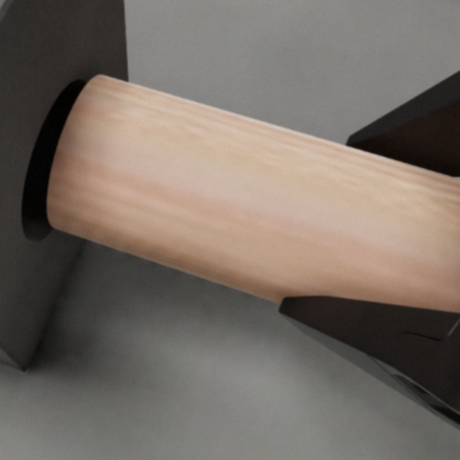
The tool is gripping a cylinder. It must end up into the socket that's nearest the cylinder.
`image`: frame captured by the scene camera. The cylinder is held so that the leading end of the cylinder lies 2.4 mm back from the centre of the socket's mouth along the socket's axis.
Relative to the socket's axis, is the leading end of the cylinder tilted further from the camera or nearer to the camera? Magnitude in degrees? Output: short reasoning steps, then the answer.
If it were straight, the cylinder would be seen about 74° from end-on
It's seen about 75° from end-on
Its rear end leans 75 - 74 = 1° further from the camera, so its leading end points nearer to the camera
=> Nearer, 1°
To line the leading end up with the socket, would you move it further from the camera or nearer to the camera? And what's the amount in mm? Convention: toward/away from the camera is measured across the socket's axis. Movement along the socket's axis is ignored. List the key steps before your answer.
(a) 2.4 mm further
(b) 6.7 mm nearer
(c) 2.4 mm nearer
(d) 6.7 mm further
Leading end at [79, 152], socket at [60, 162]
Gap along the axis ≈ 2.4 mm
Pushed straight in, it lands at [71, 149]
Its miss has a component of 7.4 px further from the camera
Scale that way ≈ 1.11 px/mm
Offset = 7.4 / 1.11 = 6.7 mm
=> b
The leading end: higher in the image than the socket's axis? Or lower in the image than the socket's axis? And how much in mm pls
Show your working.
Leading end at [79, 152], socket at [60, 162]
Gap along the axis ≈ 2.4 mm
Pushed straight in, it lands at [71, 149]
Its miss has a component of 15.0 px toward the top of the picture
Scale that way ≈ 3.73 px/mm
Offset = 15.0 / 3.73 = 4.0 mm
=> Higher, 4.0 mm
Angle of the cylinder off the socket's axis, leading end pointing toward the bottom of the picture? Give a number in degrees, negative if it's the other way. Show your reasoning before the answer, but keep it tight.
Leading end at [79, 152]
50 mm back along its center line: [257, 208]
If it were straight, that would be at [258, 207]
The difference has a component of 1.2 px toward the bottom of the picture
At about 3.85 px/mm, that's 1.2 / 3.85 = 0.3 mm
Its rear end leans asin(0.3 / 50) = 0° that way
=> 0
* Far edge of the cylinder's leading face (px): [97, 158]
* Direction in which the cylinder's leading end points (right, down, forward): [-0.94, -0.30, 0.15]
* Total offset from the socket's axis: 7.8 mm
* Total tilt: 1°
